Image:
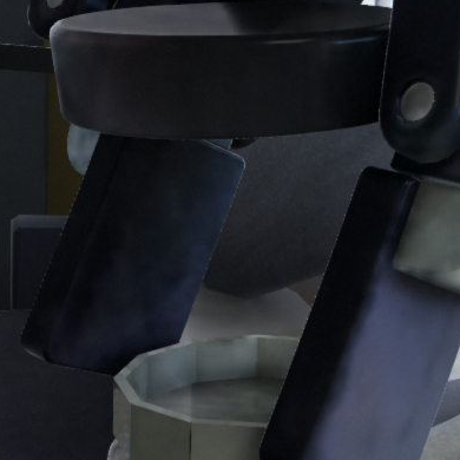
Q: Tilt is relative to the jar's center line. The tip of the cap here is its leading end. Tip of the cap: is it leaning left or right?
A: Right.
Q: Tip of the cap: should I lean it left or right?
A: Left.
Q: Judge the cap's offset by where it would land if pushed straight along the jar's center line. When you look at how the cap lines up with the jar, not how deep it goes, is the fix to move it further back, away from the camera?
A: Yes
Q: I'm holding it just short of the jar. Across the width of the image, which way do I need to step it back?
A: To the right.
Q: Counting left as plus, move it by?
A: -3.2 mm
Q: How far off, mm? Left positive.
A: 3.2 mm
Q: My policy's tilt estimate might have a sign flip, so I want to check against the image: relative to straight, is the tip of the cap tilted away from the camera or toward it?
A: The tip is tilted away from the camera.
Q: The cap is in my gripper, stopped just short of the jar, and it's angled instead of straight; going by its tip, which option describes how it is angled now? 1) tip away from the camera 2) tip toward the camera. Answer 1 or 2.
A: 1
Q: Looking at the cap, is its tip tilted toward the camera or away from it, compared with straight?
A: away
